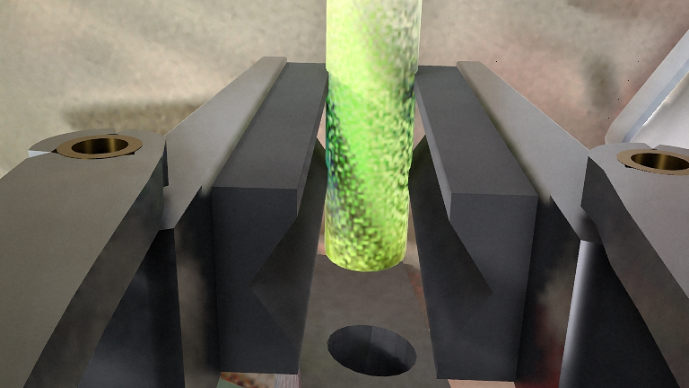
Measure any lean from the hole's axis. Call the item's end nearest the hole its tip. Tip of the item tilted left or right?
Right
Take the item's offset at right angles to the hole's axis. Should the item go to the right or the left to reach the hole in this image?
The right
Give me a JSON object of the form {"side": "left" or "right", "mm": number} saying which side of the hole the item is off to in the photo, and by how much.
{"side": "left", "mm": 4.3}
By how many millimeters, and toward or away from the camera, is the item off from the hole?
2.1 mm away from the camera.
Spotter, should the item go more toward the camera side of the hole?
Yes
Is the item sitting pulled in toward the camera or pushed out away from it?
Pushed out away from the camera, 2.1 mm.
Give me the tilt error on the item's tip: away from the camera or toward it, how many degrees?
Away from the camera, 5°
